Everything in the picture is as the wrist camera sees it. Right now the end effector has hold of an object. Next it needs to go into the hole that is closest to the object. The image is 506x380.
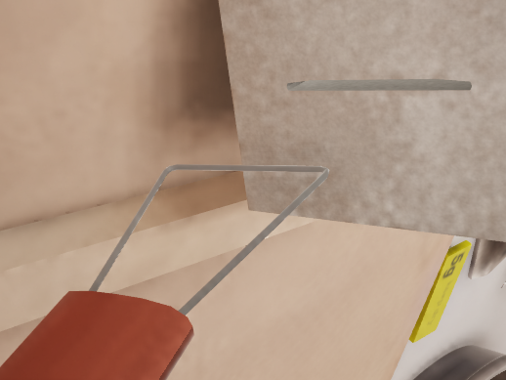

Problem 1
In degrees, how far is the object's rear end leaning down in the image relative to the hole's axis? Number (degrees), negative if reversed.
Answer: 10.1

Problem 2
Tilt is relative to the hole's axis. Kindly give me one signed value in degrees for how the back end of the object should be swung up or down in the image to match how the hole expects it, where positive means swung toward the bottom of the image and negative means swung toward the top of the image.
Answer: -10.1°

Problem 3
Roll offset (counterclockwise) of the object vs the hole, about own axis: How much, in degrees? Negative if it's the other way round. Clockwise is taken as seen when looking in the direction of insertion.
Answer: 1.2

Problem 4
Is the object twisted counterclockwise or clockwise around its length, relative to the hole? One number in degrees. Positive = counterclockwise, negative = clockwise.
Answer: 1.2

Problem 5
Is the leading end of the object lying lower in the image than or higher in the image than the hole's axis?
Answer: Lower

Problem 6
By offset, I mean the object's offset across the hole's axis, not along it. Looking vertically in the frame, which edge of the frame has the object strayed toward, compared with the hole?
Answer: The bottom edge

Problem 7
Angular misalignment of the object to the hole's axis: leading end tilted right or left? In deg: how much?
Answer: Left, 6.8°

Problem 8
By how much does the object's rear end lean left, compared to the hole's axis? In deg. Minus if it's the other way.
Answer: -6.8
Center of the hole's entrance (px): [371, 85]
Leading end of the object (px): [245, 166]
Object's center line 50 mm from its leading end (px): [123, 325]
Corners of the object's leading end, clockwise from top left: [171, 163], [329, 164], [330, 169], [172, 167]
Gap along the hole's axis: 18 mm
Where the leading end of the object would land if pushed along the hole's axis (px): [282, 140]
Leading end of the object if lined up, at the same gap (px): [338, 107]
